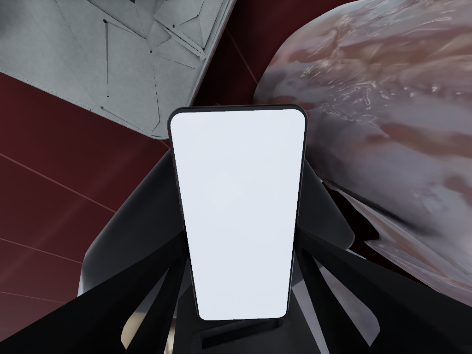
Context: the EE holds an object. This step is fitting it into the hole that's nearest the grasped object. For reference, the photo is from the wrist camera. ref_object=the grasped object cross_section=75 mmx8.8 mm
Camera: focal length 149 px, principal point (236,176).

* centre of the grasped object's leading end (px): (242,315)
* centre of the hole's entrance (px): (242,328)
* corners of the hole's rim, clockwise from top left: (199,331), (279,310), (284,325), (199,350)
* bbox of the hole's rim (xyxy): [199, 310, 284, 350]
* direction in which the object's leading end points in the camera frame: [0.03, 0.95, 0.30]

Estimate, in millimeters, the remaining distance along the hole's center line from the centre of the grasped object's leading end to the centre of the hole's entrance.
Unclear when looking along the axis: roughly 7 to 28 mm. A look from the side would help.
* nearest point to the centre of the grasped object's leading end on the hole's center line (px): (242,319)
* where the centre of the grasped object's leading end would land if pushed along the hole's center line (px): (242,325)

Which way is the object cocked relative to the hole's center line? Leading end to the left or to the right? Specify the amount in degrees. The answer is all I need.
right, 1°

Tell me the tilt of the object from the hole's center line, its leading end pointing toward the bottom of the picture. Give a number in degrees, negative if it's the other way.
+13

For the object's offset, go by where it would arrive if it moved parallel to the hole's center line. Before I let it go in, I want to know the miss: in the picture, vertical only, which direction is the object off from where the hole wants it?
Up

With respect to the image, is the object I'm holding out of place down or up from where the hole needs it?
up

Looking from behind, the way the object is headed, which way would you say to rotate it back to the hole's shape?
Counterclockwise.

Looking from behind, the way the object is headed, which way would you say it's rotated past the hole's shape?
Clockwise.
